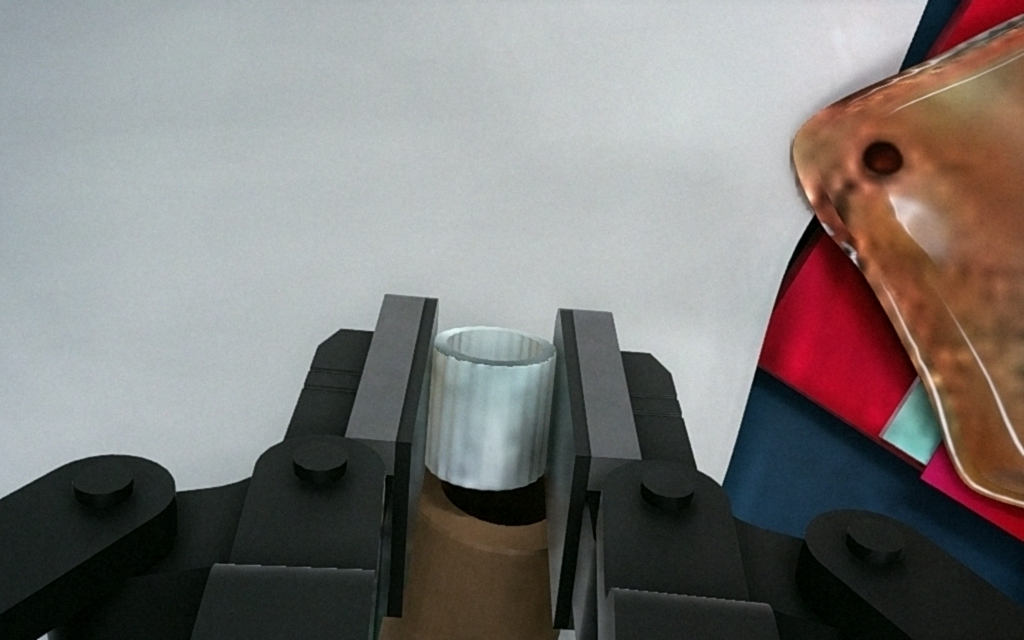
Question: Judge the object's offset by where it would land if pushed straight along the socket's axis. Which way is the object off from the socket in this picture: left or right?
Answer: left
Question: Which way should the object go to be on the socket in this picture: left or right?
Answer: right
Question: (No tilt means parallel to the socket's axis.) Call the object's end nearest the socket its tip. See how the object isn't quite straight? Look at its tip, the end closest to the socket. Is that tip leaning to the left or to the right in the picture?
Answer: Right
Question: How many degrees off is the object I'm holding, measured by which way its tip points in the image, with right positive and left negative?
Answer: 7.5°
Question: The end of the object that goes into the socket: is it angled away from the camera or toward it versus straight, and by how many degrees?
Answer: Toward the camera, 8.9°
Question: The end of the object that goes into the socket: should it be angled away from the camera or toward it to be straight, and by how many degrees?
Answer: Away from the camera, 8.9°
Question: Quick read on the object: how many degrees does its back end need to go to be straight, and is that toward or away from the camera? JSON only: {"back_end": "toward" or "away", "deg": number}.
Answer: {"back_end": "toward", "deg": 8.9}
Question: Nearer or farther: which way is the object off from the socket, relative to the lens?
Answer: Nearer
